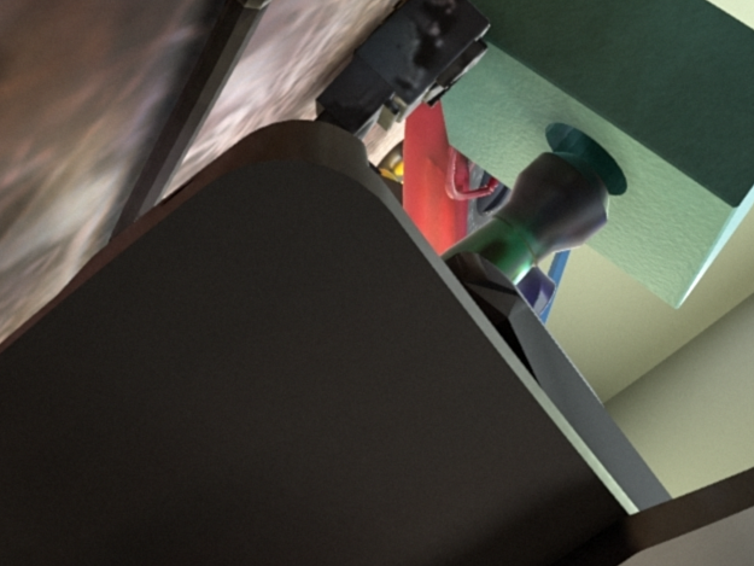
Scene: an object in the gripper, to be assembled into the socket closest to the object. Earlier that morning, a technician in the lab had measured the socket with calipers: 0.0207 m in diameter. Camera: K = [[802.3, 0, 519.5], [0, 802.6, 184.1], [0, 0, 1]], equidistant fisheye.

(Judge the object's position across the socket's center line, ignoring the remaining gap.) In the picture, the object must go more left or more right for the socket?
More left
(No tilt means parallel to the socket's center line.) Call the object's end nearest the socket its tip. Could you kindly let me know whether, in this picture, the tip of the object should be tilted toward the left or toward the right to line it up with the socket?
The tip should be tilted toward the left.
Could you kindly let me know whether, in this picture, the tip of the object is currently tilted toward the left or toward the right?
The tip is tilted toward the right.
